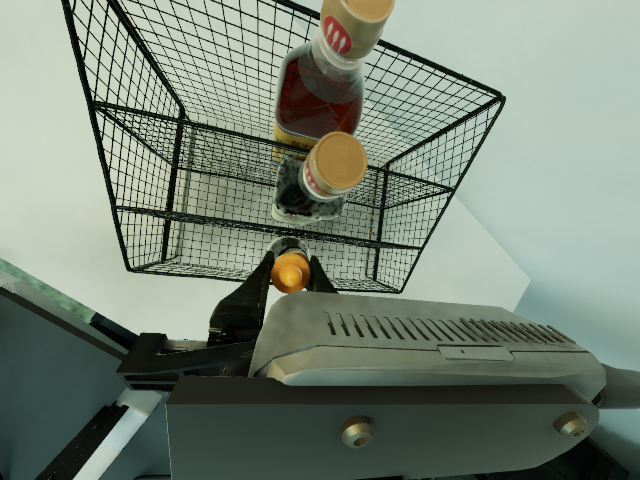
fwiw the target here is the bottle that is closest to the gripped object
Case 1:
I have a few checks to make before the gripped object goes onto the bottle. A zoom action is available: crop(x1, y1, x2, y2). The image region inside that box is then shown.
crop(240, 210, 340, 310)
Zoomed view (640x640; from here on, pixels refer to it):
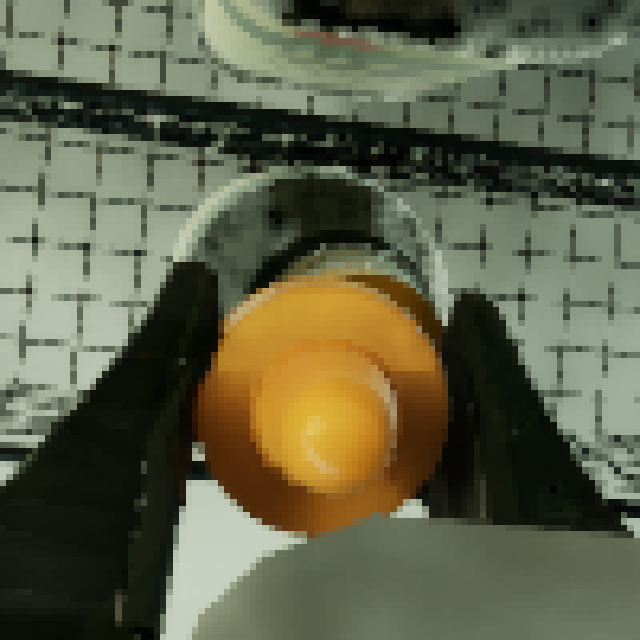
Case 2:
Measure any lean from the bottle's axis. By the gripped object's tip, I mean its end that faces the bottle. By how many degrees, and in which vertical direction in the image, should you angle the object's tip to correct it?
4° up
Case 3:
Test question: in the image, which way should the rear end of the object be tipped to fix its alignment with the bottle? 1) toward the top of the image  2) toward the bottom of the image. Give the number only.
2
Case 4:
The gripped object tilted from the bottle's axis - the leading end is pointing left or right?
right
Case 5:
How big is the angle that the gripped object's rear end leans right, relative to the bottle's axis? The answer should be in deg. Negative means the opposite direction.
-3
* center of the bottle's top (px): (364, 356)
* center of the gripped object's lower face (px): (317, 396)
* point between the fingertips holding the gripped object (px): (326, 330)
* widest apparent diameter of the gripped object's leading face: 245 px
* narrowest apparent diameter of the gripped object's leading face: 237 px
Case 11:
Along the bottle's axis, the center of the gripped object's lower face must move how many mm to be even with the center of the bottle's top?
Hard to tell from nearly end-on: roughly 6 to 28 mm. A side view would settle it.
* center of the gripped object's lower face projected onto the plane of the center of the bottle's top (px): (299, 367)
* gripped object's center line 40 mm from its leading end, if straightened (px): (362, 463)
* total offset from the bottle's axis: 10 mm
